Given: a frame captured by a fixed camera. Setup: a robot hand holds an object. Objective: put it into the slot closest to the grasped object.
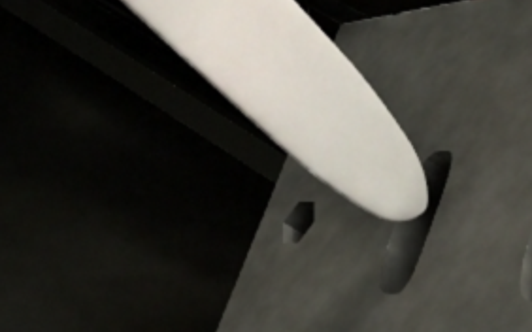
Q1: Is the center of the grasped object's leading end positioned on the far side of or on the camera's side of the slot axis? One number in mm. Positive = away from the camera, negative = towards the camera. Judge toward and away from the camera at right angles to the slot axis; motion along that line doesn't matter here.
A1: -3.6

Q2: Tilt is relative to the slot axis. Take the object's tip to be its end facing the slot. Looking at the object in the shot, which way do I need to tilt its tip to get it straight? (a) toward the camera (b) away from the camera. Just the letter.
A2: a

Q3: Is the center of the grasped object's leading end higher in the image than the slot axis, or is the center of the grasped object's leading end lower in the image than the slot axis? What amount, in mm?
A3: 1.8 mm higher

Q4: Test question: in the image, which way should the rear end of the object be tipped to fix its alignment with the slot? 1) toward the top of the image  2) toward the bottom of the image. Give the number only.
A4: 2

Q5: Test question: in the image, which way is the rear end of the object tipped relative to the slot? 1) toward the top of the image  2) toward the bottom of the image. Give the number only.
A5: 1

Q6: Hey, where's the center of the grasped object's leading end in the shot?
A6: (420, 208)

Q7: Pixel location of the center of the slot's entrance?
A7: (413, 220)

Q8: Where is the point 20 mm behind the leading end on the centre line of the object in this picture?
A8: (322, 112)

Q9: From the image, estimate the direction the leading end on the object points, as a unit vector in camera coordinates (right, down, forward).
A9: [0.62, 0.60, 0.51]

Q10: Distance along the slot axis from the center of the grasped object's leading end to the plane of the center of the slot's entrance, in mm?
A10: 2.7 mm
